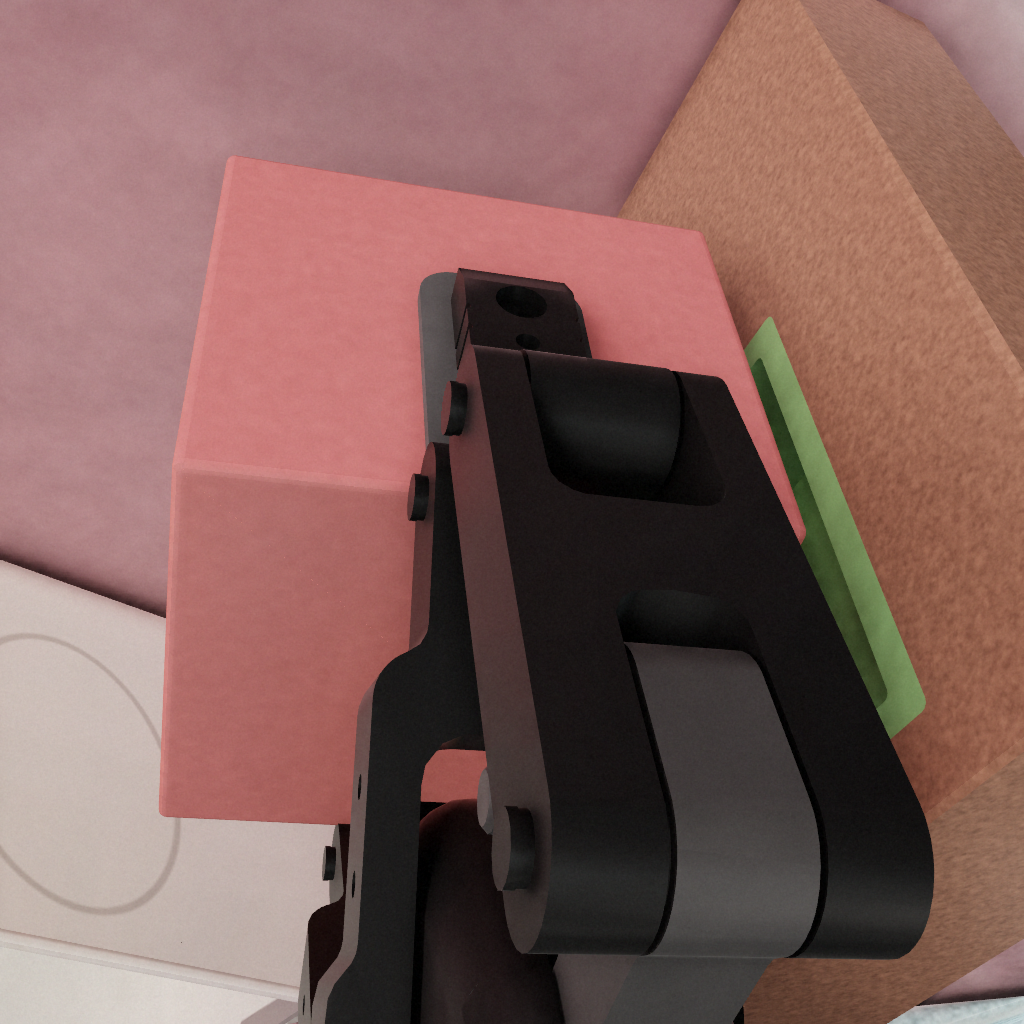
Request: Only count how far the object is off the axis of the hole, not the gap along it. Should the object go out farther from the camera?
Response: Yes
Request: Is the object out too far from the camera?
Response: No
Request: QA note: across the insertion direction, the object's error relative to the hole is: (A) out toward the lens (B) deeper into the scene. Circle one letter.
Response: A
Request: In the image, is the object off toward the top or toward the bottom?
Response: Top
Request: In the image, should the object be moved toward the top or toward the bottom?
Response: Bottom
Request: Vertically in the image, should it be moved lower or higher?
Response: Lower
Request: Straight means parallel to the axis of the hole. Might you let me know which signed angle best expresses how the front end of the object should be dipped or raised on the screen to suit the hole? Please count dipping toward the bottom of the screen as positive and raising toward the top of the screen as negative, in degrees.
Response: +7°
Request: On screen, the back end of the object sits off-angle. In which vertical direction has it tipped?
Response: Down
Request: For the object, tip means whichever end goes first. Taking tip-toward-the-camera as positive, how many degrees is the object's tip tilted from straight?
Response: 9 degrees
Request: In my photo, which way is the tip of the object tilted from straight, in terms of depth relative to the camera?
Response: Toward the camera
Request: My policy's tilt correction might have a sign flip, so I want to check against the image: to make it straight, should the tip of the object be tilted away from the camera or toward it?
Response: The tip should be tilted away from the camera.
